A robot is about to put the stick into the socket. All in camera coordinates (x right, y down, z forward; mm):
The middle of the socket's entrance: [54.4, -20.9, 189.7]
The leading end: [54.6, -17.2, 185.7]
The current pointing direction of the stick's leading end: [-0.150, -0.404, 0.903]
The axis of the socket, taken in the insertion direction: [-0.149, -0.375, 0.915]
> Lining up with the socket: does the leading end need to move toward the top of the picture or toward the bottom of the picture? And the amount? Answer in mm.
1.9 mm up
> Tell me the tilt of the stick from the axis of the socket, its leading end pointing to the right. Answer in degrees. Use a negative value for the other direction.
0.0
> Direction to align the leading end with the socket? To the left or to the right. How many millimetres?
0.6 mm right
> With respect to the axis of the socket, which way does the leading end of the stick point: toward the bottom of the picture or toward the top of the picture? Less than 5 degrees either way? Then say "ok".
ok
